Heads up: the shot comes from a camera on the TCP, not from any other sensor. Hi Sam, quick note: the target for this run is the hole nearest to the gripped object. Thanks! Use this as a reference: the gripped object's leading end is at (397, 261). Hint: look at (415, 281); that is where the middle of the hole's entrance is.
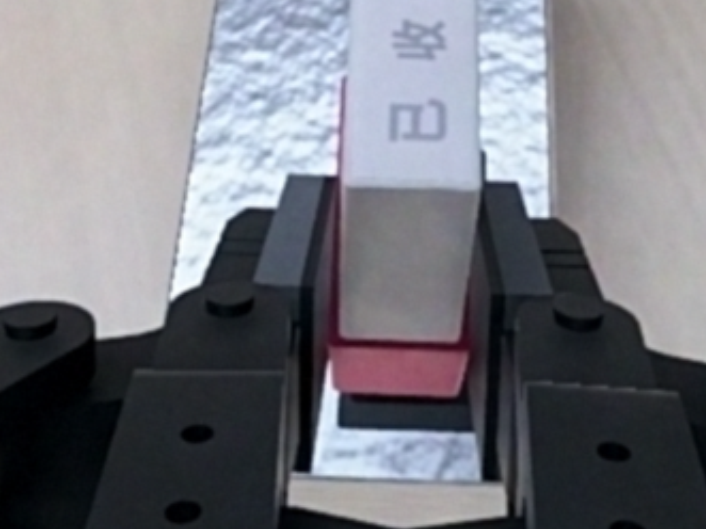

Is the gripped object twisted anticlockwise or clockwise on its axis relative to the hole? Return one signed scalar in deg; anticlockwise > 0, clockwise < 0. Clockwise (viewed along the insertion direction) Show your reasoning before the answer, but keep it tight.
Across its leading end, its midline runs from (337, 259) to (457, 264)
Matched to the hole, that would run from (337, 258) to (457, 265)
So it's rolled about 2° anticlockwise
Answer: 2

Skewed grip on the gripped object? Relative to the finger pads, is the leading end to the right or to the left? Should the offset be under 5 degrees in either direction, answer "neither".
neither

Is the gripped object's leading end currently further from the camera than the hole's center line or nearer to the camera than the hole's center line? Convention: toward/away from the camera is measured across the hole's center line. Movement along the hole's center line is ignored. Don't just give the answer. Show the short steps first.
Leading end at (397, 261), hole at (415, 281)
Gap along the axis ≈ 21.7 mm
Pushed straight in, it lands at (416, 311)
Its miss has a component of 28.5 px nearer to the camera
Scale that way ≈ 5.87 px/mm
Offset = 28.5 / 5.87 = 4.9 mm
Answer: nearer

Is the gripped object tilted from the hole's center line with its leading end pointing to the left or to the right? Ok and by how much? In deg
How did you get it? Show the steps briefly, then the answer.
Leading end at (397, 261)
50 mm back along its center line: (409, 104)
If it were straight, that would be at (334, 97)
The difference has a component of 66.8 px to the right
At about 8.9 px/mm, that's 66.8 / 8.9 = 7.5 mm
Its tail end leans asin(7.5 / 50) = 9° that way, so its leading end points to the left
Answer: 9 degrees left

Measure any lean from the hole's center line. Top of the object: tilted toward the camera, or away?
Toward

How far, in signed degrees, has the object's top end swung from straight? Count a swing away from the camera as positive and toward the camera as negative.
-4°

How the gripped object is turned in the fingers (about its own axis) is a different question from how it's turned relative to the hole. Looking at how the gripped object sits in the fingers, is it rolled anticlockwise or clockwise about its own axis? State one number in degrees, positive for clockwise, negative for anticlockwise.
0
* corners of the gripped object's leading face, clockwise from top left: (343, 141), (457, 145), (458, 397), (331, 392)
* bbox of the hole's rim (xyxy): [349, 170, 475, 405]
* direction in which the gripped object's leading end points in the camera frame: [0.00, 0.54, 0.84]
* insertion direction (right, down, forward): [0.17, 0.55, 0.82]
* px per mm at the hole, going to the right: 6.1
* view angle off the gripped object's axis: 20 degrees
